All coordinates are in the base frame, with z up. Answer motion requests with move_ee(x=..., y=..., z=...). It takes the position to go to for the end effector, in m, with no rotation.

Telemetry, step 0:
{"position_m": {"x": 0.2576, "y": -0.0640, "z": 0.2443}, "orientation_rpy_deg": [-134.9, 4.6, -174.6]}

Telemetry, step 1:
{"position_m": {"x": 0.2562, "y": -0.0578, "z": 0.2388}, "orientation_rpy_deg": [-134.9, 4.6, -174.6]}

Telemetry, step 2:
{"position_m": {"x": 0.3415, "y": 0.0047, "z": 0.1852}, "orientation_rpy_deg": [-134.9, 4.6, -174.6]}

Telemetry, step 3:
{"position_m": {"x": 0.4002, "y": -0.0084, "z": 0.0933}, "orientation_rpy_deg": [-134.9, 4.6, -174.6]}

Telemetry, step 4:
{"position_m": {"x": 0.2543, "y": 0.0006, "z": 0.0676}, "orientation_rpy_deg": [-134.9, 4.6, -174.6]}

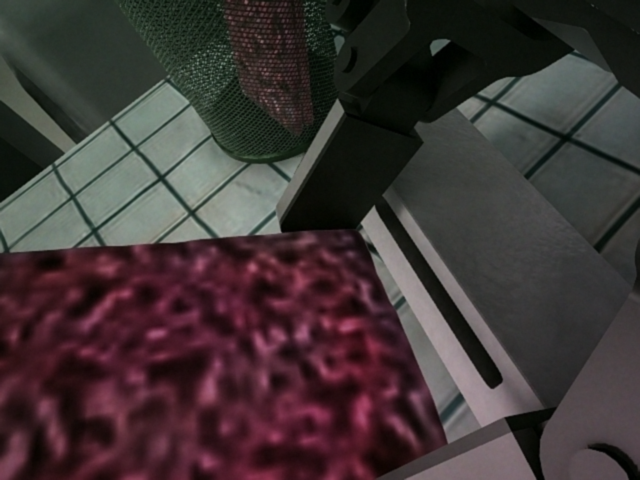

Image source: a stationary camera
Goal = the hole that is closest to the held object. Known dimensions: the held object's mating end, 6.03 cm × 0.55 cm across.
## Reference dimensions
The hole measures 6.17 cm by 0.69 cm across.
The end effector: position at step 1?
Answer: {"x": 0.2562, "y": -0.0578, "z": 0.2388}
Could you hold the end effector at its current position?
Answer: move_ee(x=0.2543, y=0.0006, z=0.0676)
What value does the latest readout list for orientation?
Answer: [-134.9, 4.6, -174.6]
